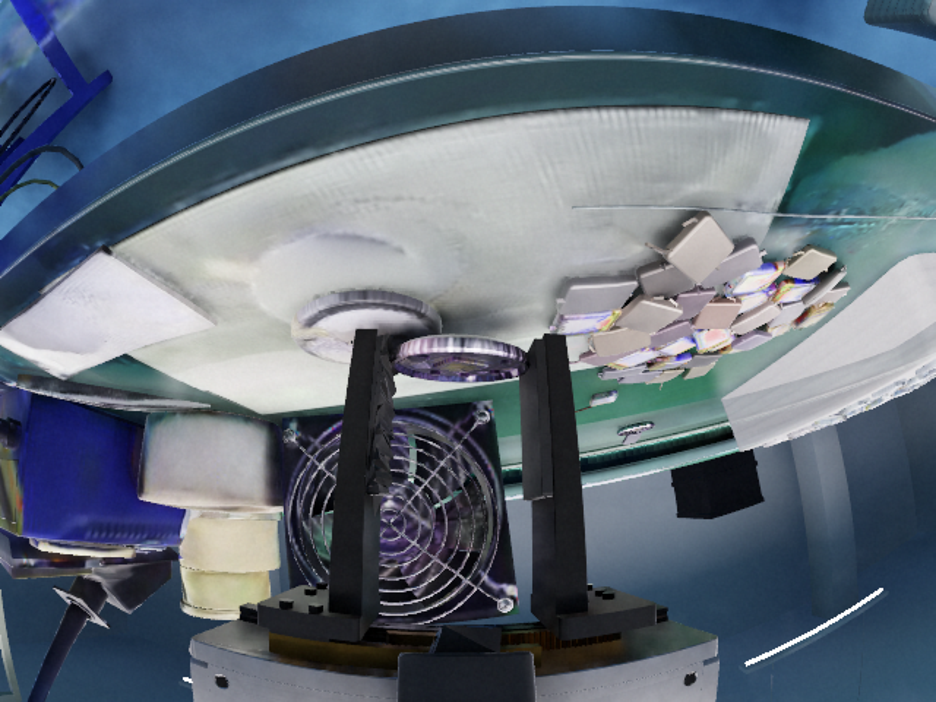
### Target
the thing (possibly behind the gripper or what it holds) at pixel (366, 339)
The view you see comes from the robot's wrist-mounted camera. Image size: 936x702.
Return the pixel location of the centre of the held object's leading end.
(459, 349)
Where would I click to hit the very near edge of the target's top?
(355, 301)
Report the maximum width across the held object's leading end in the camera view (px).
125
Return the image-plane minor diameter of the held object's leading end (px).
34
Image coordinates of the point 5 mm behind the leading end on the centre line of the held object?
(459, 365)
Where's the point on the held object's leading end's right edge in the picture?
(520, 352)
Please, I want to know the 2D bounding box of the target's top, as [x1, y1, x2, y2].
[291, 301, 441, 366]
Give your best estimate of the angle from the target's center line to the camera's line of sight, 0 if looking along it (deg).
65
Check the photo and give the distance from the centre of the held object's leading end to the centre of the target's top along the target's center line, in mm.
7.6
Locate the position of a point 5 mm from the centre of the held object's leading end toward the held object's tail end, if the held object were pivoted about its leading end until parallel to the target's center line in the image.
(461, 364)
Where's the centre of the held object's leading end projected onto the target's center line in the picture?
(366, 361)
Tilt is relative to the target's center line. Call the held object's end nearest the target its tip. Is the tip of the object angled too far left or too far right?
Too far right
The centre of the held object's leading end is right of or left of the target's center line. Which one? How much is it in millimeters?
30.0 mm right
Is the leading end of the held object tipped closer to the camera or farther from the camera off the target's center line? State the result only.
closer
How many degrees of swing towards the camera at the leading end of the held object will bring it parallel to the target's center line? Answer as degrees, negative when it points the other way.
-8
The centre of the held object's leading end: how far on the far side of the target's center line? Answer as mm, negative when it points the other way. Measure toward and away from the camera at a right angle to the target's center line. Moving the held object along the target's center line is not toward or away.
-4.3
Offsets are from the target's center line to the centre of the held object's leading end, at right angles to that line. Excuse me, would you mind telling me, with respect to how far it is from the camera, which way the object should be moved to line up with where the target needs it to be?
Farther from the camera
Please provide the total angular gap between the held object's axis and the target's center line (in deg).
10
